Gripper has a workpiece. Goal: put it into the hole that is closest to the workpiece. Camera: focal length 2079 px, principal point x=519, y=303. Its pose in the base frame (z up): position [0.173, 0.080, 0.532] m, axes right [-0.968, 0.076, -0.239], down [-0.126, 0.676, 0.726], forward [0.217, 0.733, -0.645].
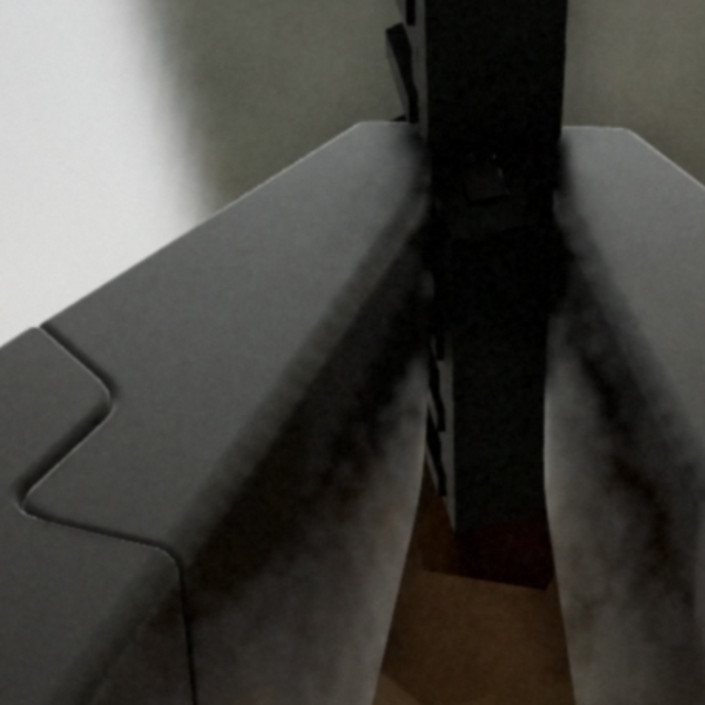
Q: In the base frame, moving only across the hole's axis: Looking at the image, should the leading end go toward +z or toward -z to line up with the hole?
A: +z
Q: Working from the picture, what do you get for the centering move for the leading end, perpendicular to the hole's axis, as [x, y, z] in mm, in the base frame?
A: [-0.4, 0.0, 2.3]
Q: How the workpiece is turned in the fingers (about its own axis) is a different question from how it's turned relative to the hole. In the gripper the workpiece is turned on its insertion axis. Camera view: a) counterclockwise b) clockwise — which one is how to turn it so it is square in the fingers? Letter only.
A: b
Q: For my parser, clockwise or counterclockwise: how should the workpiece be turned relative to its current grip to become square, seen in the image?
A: clockwise
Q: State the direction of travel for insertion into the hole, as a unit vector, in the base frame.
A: [0.00, 1.00, 0.00]
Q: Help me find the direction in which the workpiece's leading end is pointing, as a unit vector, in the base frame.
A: [0.12, 0.99, -0.07]
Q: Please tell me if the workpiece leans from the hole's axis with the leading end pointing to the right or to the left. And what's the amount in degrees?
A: left, 5°
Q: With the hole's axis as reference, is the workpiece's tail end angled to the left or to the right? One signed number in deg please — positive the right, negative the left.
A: 5
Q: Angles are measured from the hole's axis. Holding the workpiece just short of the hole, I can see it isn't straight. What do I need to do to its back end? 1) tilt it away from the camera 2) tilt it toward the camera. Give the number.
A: 1
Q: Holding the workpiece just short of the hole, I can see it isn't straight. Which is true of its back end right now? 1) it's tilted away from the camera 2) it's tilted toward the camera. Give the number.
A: 2
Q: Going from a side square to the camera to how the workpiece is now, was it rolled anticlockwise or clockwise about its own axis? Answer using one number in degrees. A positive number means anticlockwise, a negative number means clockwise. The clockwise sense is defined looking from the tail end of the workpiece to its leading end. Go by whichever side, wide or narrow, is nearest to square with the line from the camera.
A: 17
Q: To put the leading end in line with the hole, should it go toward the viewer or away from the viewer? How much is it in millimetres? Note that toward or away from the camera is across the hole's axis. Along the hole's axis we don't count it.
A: toward, 2 mm
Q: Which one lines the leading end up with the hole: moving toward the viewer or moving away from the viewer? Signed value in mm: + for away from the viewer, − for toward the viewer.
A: -2
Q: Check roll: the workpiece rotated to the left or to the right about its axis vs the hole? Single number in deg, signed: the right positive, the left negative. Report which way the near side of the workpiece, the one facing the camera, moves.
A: 30
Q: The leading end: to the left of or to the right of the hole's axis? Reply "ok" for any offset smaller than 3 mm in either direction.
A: ok
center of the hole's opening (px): x=495, y=527
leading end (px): x=495, y=478
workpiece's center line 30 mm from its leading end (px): x=503, y=150
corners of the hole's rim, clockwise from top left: x=442, y=466, x=582, y=487, x=552, y=591, x=407, y=568
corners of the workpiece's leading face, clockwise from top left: x=426, y=445, x=535, y=421, x=566, y=511, x=453, y=537
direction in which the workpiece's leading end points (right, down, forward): [-0.02, 0.61, 0.79]
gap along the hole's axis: 2 mm
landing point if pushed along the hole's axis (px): x=498, y=496
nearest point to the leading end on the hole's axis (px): x=493, y=509
